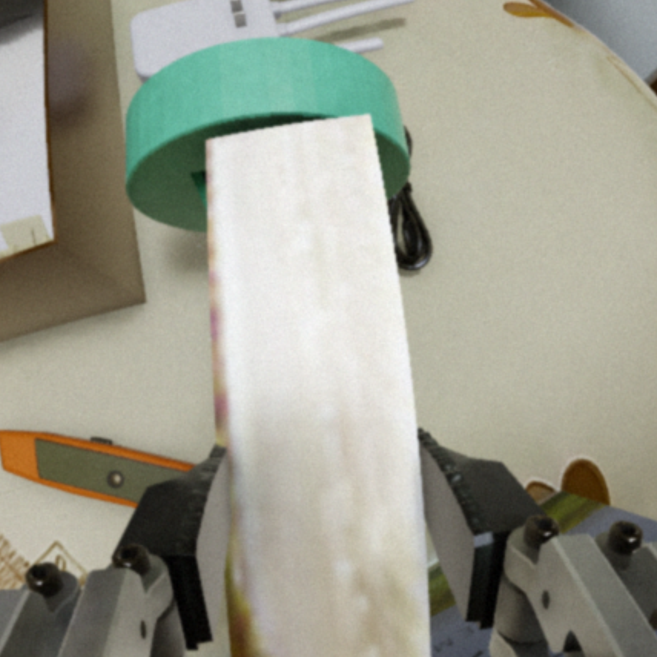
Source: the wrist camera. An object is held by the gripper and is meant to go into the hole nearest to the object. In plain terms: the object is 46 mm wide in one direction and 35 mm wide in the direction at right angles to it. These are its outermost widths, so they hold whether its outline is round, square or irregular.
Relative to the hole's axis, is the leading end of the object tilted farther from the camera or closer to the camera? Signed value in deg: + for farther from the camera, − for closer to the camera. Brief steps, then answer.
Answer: If it were straight, the object would be seen about 63° from end-on
It's seen about 54° from end-on
Its rear end leans 63 - 54 = 9° closer to the camera, so its leading end points farther from the camera
So: 9
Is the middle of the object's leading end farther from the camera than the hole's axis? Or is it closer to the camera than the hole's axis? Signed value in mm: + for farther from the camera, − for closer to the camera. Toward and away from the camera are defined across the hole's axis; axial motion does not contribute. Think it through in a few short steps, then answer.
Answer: Leading end at [296, 159], hole at [269, 187]
Gap along the axis ≈ 6.5 mm
Pushed straight in, it lands at [294, 141]
Its miss has a component of 43.0 px closer to the camera
Scale that way ≈ 1.29 px/mm
Offset = 43.0 / 1.29 = 33.3 mm
So: -33.3
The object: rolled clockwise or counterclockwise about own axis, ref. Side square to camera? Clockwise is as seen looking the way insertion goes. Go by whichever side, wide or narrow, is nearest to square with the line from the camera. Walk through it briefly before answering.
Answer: Across its leading end, its midline runs from [222, 172] to [372, 150]
Square to the camera, that would run from [221, 168] to [372, 154]
So it's rolled about 6° counterclockwise
So: counterclockwise
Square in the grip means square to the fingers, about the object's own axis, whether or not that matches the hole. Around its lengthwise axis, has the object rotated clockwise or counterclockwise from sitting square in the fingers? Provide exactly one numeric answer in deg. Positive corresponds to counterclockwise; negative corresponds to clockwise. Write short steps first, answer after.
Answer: Across its leading end, its midline runs from [222, 172] to [372, 150]
Square in the fingers, that would run from [220, 166] to [372, 156]
So it's rolled about 8° counterclockwise
So: 8
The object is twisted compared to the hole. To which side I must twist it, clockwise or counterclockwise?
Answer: Clockwise
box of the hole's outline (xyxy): [189, 157, 343, 214]
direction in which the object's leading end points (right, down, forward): [-0.07, -0.99, 0.10]
